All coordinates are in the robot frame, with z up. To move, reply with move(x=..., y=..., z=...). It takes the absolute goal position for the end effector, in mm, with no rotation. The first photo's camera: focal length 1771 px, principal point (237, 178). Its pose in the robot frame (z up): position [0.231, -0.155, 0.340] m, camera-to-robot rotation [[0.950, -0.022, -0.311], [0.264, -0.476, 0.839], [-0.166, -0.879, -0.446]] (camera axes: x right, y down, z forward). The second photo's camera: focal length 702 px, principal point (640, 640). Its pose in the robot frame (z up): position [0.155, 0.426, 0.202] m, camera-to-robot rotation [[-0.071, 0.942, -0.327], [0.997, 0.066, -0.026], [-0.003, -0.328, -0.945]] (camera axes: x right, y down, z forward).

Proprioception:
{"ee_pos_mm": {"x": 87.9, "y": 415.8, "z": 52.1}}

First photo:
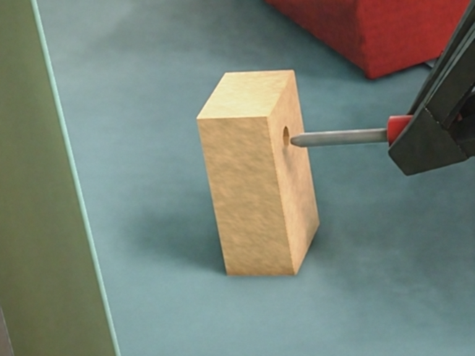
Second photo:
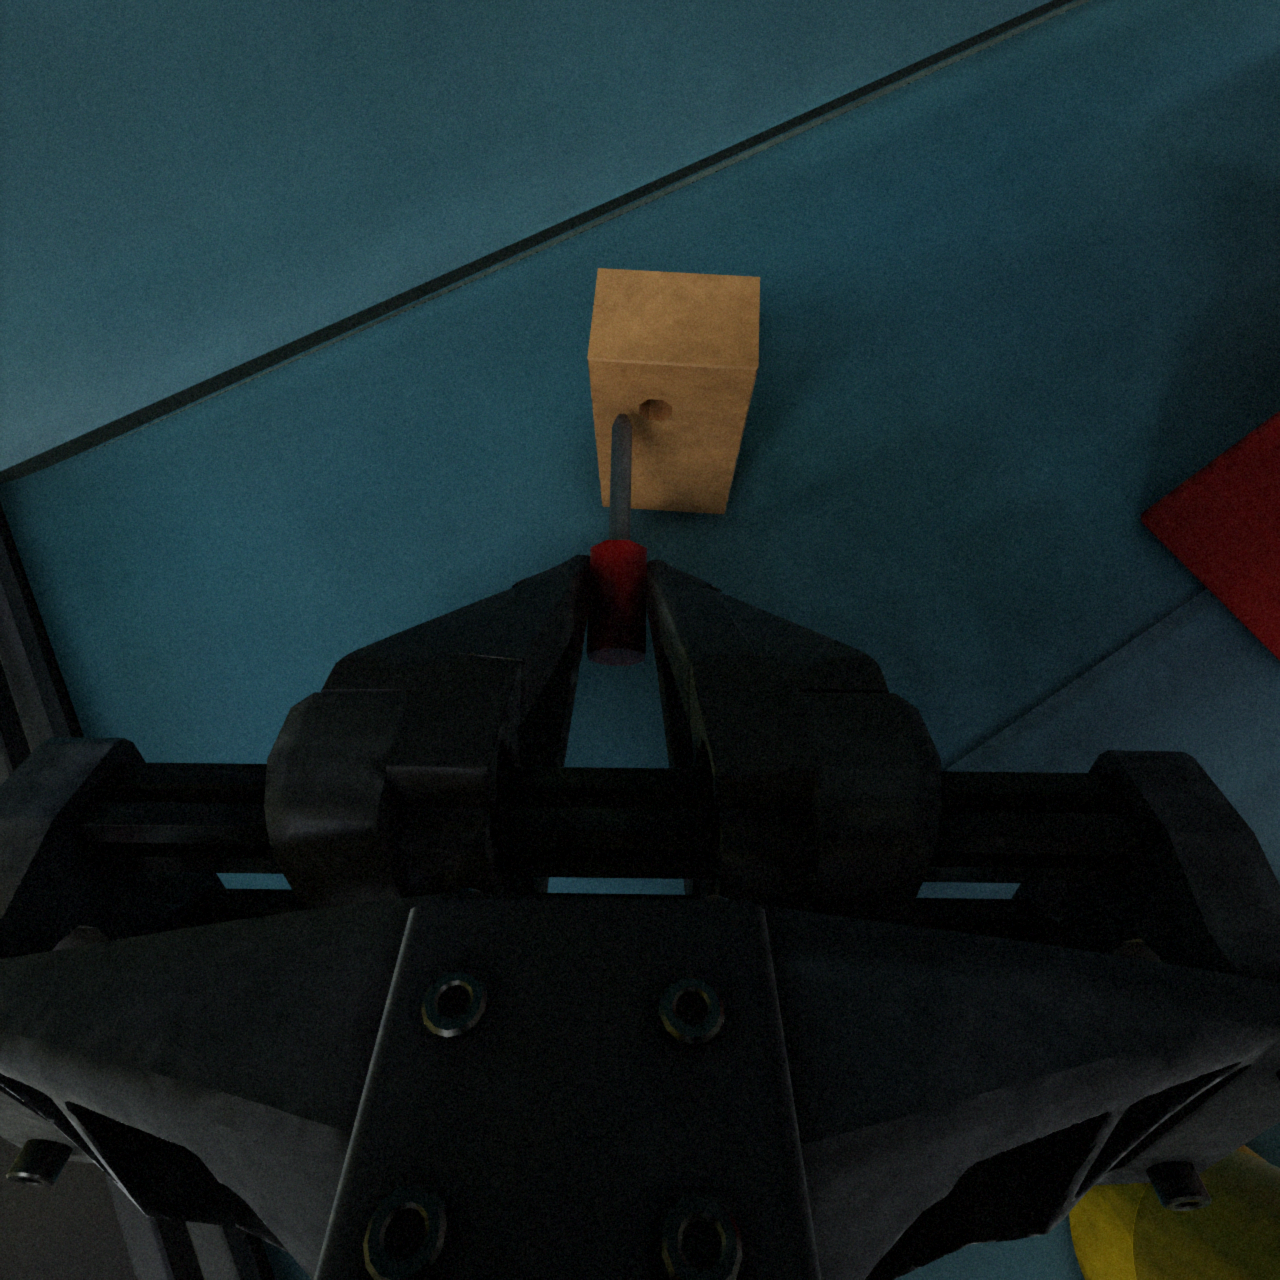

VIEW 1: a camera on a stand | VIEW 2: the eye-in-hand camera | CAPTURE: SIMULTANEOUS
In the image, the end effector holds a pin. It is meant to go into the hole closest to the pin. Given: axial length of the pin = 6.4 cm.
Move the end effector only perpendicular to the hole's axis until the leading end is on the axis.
move(x=87.9, y=424.0, z=49.7)
